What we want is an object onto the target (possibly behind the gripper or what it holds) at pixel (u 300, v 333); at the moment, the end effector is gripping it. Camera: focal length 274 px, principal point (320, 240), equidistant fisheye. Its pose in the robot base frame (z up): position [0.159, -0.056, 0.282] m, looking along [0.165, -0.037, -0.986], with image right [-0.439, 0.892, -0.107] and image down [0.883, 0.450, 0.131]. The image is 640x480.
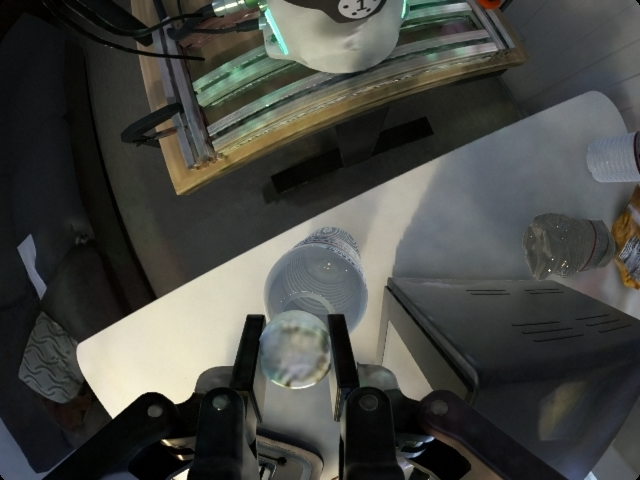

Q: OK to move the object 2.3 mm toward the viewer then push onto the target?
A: Not yet. That move goes the wrong way. Tilt the object's rear end 7° to the left and 11° away from the viewer, pivoting on its leading end. Move the object 2.3 mm away from the viewer. Then guide it straight on.

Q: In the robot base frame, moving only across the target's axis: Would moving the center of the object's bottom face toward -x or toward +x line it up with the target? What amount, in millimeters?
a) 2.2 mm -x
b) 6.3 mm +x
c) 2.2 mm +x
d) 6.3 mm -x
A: c

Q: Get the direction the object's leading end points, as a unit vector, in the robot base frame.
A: [0.21, -0.09, -0.97]

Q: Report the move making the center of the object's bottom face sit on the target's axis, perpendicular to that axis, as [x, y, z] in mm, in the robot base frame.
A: [2.2, 0.7, 0.0]

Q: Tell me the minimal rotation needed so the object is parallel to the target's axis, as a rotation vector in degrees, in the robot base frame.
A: [5, 12, 0]

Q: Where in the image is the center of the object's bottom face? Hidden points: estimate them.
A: (295, 343)

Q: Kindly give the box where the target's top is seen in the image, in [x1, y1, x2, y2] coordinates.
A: [274, 308, 328, 356]

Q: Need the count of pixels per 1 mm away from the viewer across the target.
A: 2.0

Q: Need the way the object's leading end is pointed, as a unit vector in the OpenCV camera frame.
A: [-0.07, 0.02, 1.00]

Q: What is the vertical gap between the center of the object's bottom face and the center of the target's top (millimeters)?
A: 13.4

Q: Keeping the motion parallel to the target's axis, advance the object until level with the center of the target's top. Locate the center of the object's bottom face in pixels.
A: (301, 328)

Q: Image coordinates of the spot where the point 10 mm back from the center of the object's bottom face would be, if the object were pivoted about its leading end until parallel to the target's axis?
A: (290, 356)
